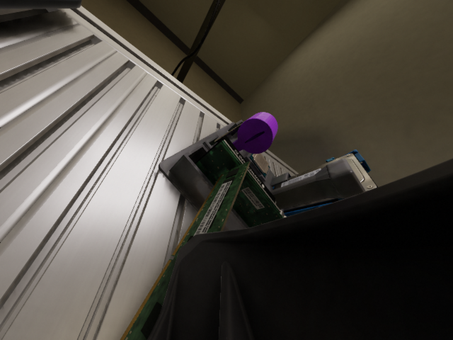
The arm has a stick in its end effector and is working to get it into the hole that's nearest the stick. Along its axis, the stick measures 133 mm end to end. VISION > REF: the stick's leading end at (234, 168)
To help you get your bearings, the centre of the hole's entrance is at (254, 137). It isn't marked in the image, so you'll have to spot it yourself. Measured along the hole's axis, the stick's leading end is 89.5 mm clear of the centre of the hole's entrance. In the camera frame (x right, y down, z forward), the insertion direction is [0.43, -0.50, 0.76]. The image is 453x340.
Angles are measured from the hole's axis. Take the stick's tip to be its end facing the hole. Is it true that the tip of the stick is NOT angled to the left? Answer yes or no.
no
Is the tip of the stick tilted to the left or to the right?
The tip is tilted to the left.
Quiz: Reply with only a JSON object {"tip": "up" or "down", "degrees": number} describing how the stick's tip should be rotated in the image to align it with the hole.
{"tip": "down", "degrees": 6}
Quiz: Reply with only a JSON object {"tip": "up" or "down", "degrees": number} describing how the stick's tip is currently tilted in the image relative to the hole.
{"tip": "up", "degrees": 6}
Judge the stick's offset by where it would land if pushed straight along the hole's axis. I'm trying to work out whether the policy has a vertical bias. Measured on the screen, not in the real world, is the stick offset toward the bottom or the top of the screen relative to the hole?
Top
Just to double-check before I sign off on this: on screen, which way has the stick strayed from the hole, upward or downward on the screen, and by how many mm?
Upward, 3 mm
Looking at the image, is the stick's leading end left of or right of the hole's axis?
right
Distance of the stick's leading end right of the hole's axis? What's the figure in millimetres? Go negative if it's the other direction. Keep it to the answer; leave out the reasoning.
7
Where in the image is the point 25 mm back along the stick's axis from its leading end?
(224, 189)
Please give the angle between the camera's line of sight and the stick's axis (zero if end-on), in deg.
42
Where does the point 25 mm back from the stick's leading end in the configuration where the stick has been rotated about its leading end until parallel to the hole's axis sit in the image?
(221, 185)
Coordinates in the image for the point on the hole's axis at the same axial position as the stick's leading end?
(226, 169)
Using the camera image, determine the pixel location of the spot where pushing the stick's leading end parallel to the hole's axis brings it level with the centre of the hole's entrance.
(259, 136)
